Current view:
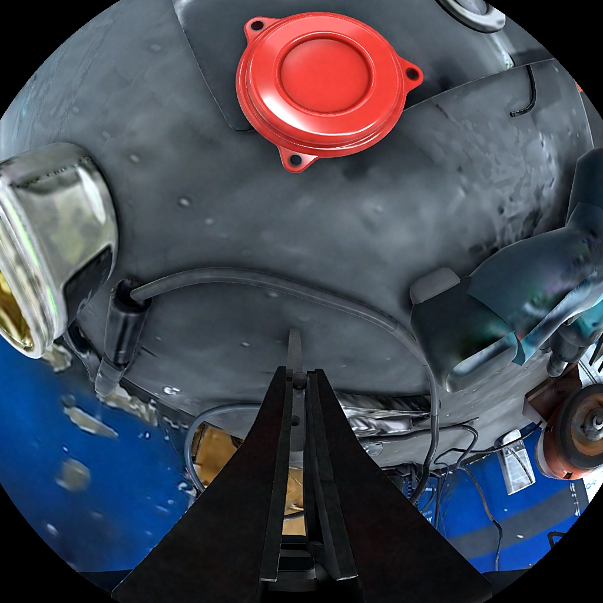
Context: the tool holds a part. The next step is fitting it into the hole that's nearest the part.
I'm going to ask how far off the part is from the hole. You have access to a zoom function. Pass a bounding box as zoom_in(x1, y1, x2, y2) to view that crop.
zoom_in(240, 360, 340, 460)
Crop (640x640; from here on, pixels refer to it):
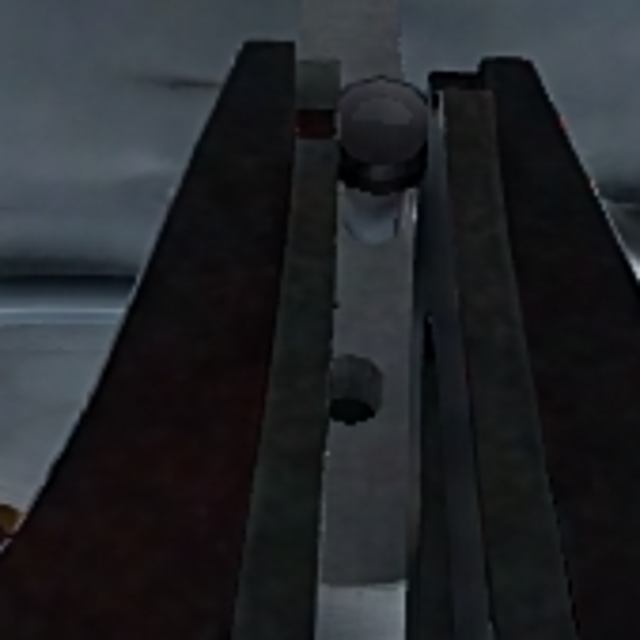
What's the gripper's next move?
Swing the part's tail end 5 degrees to the far side, pivoting on its leading end. Shift the part 0.7 mm left. Then slide it straight in.
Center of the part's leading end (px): (373, 219)
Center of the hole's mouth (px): (349, 388)
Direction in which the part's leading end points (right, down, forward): [-0.04, 0.74, 0.68]
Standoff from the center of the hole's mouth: 26.0 mm
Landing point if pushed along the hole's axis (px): (358, 387)
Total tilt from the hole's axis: 5 degrees
